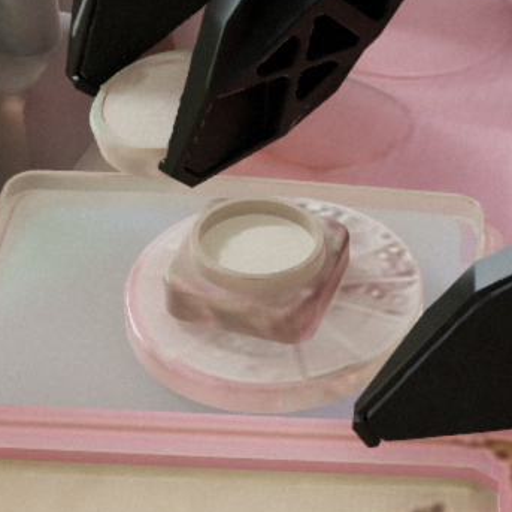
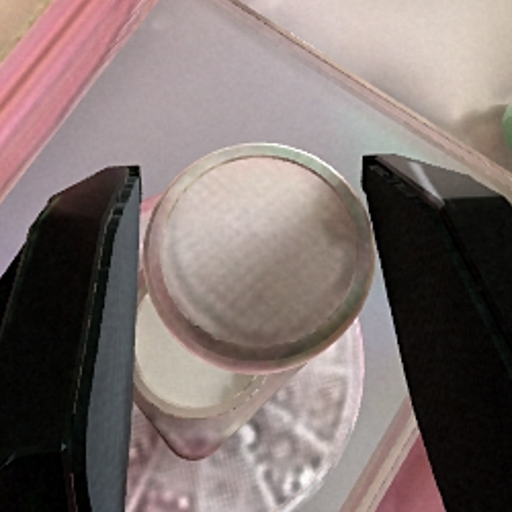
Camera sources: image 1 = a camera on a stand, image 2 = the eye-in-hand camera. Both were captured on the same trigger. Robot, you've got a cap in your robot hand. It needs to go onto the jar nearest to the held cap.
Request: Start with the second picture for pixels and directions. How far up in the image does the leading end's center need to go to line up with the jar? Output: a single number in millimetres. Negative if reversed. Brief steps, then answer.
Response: Leading end at (257, 258), jar at (200, 333)
Gap along the axis ≈ 23.4 mm
Pushed straight on, it lands at (255, 269)
Its miss has a component of 63.4 px up in the image
Scale that way ≈ 6.4 px/mm
Offset = 63.4 / 6.4 = 9.9 mm
Final answer: -9.9
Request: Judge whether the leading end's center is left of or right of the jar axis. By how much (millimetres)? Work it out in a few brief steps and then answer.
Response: Leading end at (257, 258), jar at (200, 333)
Gap along the axis ≈ 23.4 mm
Pushed straight on, it lands at (255, 269)
Its miss has a component of 55.6 px right
Scale that way ≈ 5.98 px/mm
Offset = 55.6 / 5.98 = 9.3 mm
Final answer: Right, 9.3 mm
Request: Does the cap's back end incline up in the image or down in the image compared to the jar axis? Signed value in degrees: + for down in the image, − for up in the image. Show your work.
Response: Leading end at (257, 258)
10 mm back along its center line: (262, 237)
If it were straight, that would be at (259, 252)
The difference has a component of 15.0 px up in the image
At about 8.11 px/mm, that's 15.0 / 8.11 = 1.8 mm
Its back end leans asin(1.8 / 10) = 10° that way, so its leading end points down in the image
Final answer: -10
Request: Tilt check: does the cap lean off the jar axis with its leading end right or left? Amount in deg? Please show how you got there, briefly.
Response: Leading end at (257, 258)
10 mm back along its center line: (262, 237)
If it were straight, that would be at (259, 252)
The difference has a component of 3.4 px right
At about 7.8 px/mm, that's 3.4 / 7.8 = 0.4 mm
Its back end leans asin(0.4 / 10) = 2° that way, so its leading end points left
Final answer: Left, 2 deg
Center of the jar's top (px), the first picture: (256, 235)
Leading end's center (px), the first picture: (180, 125)
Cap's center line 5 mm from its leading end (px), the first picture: (173, 103)
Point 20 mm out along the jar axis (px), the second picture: (192, 335)
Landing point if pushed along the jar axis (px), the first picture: (187, 226)
